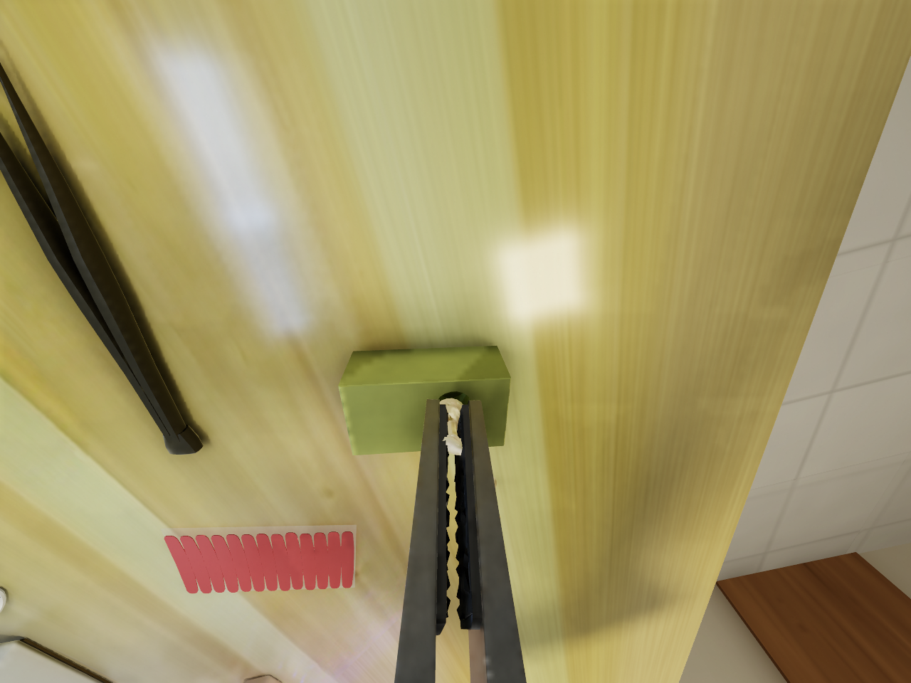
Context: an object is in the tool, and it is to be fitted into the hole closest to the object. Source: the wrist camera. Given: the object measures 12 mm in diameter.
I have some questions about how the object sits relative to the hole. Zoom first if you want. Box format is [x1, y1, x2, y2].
[360, 380, 490, 510]
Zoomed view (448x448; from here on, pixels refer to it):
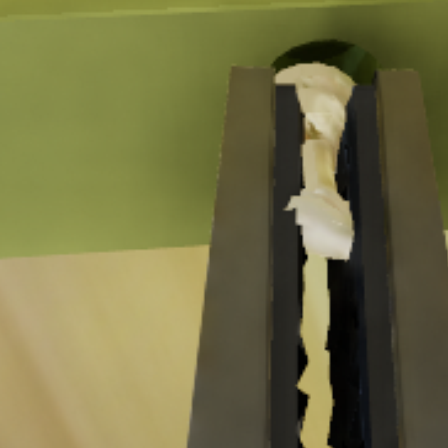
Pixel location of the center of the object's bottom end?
[310, 116]
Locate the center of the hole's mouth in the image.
[323, 92]
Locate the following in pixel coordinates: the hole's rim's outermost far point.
[329, 141]
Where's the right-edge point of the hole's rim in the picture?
[388, 84]
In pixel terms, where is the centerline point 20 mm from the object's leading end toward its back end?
[322, 213]
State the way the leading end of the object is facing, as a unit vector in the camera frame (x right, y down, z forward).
[-0.07, -0.19, 0.98]
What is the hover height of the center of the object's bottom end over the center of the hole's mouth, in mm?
4 mm
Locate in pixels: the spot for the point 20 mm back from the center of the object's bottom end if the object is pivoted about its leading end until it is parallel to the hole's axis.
[325, 266]
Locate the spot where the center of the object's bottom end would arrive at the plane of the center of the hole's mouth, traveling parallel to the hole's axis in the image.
[307, 91]
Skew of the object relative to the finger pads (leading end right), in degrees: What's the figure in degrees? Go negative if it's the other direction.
0
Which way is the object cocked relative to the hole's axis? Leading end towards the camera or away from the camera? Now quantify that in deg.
Away, 16 deg
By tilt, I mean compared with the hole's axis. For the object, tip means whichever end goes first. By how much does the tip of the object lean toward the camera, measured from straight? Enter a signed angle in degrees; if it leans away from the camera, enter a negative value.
-16°
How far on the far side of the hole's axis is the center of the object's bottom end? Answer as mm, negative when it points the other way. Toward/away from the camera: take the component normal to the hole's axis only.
0
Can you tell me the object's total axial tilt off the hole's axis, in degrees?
16 deg
